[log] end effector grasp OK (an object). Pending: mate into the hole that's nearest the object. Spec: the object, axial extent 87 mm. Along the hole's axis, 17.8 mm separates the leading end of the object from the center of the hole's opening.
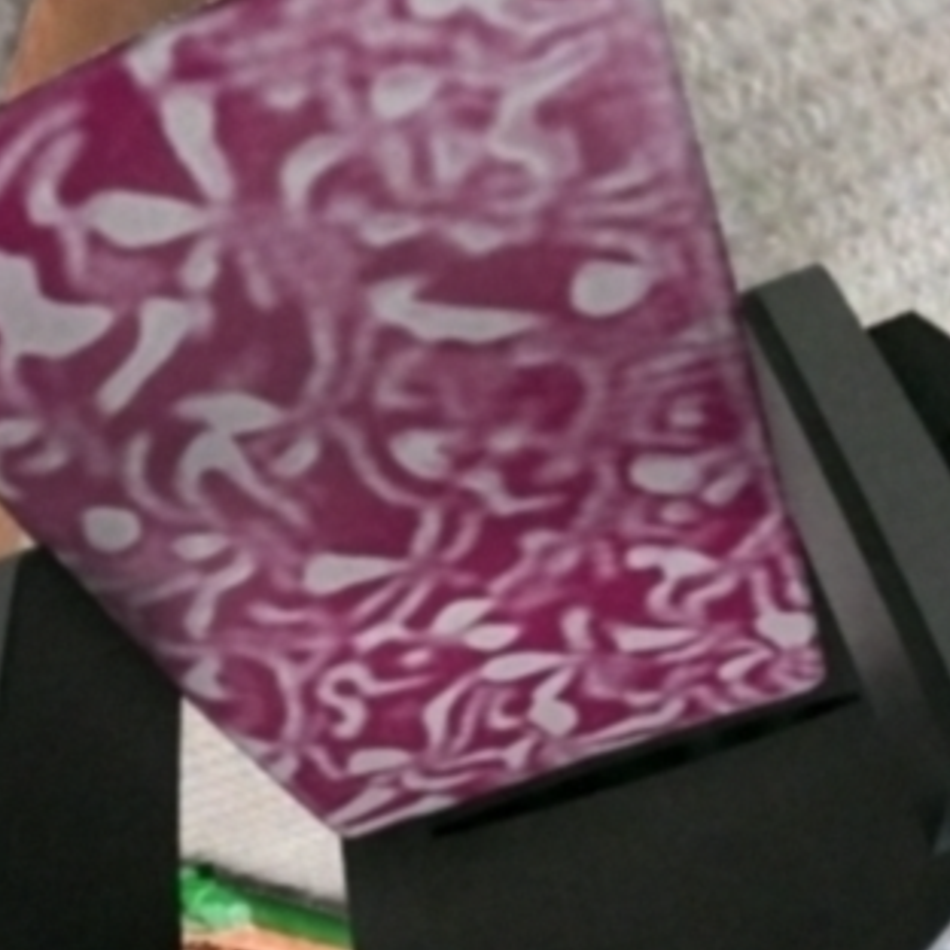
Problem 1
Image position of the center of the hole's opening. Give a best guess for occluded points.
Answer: (640, 767)
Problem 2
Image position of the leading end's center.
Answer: (581, 767)
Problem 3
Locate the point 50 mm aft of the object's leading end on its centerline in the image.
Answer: (376, 480)
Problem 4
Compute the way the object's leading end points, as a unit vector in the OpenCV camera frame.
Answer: [0.34, 0.73, 0.59]
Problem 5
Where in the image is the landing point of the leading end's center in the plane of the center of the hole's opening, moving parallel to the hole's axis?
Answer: (619, 811)
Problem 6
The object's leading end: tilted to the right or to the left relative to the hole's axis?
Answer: Right
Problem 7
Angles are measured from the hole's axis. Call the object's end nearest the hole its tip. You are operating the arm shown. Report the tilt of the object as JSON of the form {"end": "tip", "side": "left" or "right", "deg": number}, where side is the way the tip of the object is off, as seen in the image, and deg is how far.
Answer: {"end": "tip", "side": "right", "deg": 2}
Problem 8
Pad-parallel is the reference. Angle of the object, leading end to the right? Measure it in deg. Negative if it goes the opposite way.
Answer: 1
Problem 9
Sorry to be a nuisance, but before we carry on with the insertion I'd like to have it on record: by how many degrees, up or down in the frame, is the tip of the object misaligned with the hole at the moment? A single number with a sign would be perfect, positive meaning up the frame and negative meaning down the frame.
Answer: -5°
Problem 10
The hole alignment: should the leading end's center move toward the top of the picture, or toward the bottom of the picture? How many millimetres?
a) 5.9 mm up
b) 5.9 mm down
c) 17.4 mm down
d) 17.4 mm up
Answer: a
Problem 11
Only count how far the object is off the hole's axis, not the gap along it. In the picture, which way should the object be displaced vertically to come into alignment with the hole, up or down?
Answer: Up
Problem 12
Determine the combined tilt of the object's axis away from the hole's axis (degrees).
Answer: 6 deg
